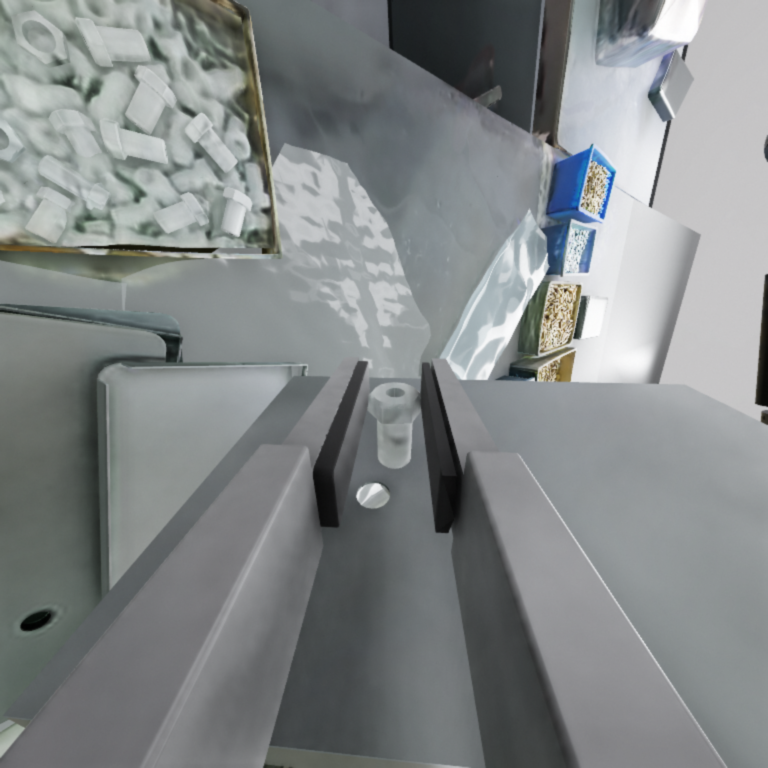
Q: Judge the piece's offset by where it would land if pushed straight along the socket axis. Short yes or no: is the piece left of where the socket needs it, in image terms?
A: No

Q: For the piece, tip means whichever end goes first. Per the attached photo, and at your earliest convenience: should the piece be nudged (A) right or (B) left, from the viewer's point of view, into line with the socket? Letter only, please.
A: B

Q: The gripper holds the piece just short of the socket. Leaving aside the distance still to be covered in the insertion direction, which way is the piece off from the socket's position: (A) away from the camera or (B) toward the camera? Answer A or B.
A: A
